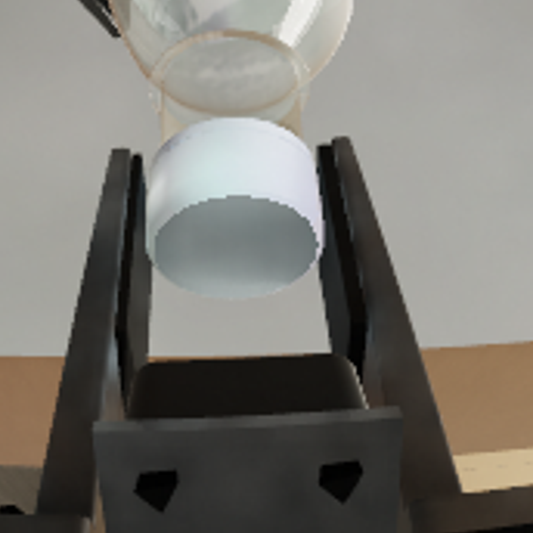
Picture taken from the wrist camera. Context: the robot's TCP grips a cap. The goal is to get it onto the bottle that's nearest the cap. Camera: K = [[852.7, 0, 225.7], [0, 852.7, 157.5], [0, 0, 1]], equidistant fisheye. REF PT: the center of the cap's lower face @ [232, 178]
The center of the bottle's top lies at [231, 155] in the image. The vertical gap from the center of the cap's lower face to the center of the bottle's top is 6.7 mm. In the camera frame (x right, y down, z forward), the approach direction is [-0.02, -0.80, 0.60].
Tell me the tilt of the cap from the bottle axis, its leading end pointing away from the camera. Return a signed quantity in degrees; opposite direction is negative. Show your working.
If it were straight, the cap would be seen about 55° from end-on
It's seen about 47° from end-on
Its rear end leans 55 - 47 = 8° towards the camera, so its leading end points away from the camera
So: 8

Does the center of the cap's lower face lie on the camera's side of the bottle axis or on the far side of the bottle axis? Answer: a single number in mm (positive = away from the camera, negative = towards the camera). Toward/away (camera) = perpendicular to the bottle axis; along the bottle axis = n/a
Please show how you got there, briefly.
Leading end at [232, 178], bottle at [231, 155]
Gap along the axis ≈ 6.7 mm
Pushed straight on, it lands at [231, 155]
Its miss has a component of 0.2 px towards the camera
Scale that way ≈ 2.65 px/mm
Offset = 0.2 / 2.65 = 0.1 mm
So: -0.1
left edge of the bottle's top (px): [159, 157]
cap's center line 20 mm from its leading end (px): [235, 249]
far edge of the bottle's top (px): [233, 196]
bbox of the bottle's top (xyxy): [160, 108, 303, 195]
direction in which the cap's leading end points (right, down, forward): [-0.03, -0.71, 0.70]
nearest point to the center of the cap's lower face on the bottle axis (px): [232, 179]
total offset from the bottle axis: 0.1 mm
